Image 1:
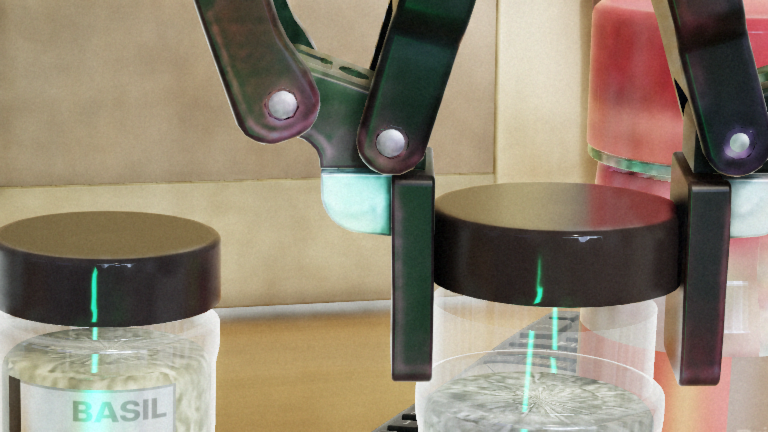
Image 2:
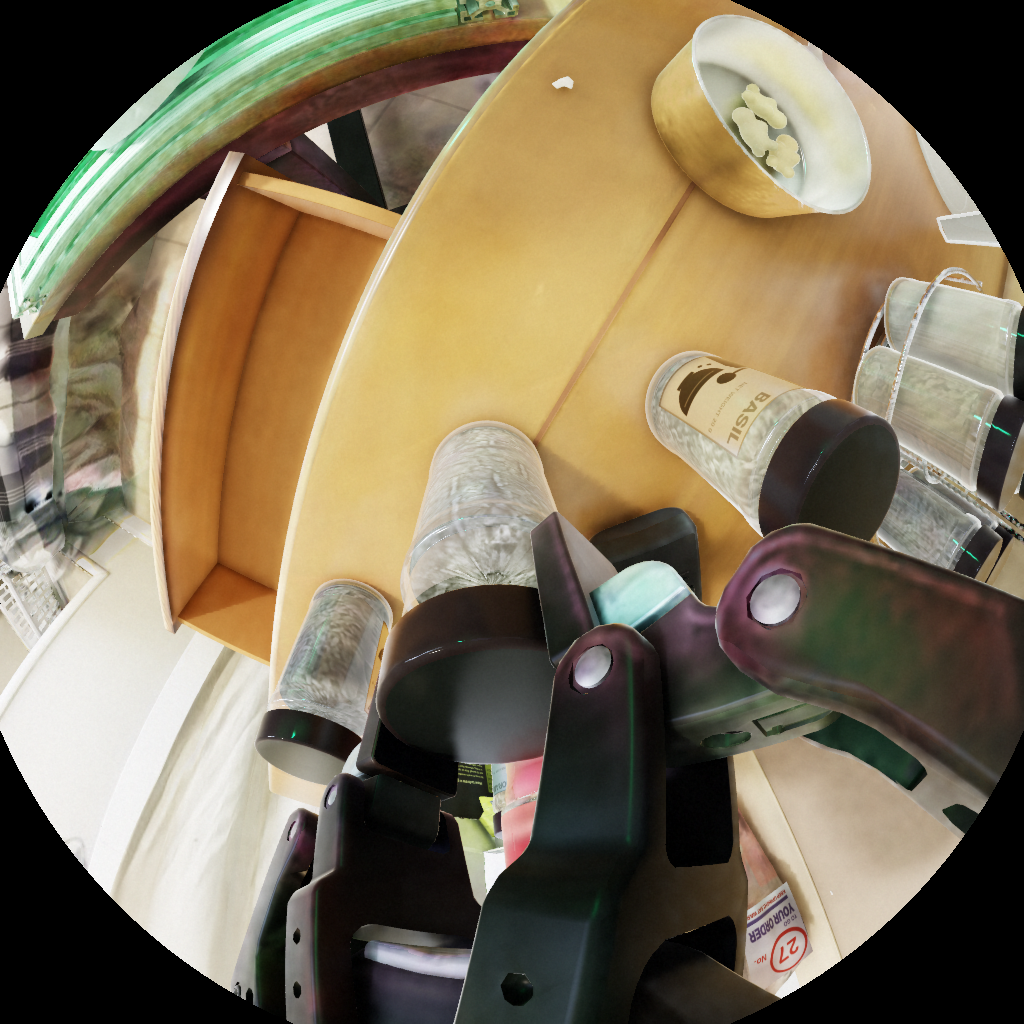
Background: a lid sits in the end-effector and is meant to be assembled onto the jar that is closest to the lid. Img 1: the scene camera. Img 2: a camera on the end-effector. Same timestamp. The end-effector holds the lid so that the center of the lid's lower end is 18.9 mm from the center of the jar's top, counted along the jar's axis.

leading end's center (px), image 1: (554, 276)
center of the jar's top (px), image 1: (540, 380)
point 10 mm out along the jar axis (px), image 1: (543, 326)
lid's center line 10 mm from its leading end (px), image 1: (555, 220)
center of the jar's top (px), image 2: (491, 597)
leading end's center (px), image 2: (493, 666)
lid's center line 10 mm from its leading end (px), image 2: (497, 706)
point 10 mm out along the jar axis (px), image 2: (493, 628)
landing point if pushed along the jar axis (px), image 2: (490, 603)
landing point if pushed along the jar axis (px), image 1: (549, 379)
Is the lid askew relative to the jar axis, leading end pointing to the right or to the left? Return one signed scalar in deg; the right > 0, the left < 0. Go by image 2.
-1
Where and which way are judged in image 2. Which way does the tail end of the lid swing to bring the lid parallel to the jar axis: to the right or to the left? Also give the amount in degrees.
1 deg left
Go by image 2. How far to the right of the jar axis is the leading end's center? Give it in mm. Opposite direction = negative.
-0.4
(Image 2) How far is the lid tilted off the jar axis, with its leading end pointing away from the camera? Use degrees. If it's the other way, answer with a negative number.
1
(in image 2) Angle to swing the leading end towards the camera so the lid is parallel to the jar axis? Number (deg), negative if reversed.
1
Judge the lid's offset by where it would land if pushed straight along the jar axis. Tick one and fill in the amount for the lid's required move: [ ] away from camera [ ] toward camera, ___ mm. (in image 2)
Toward camera, 2.1 mm
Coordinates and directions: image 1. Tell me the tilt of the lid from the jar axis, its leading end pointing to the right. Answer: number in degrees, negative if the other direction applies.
1
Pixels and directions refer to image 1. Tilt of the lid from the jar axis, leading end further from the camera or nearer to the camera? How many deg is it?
0 deg
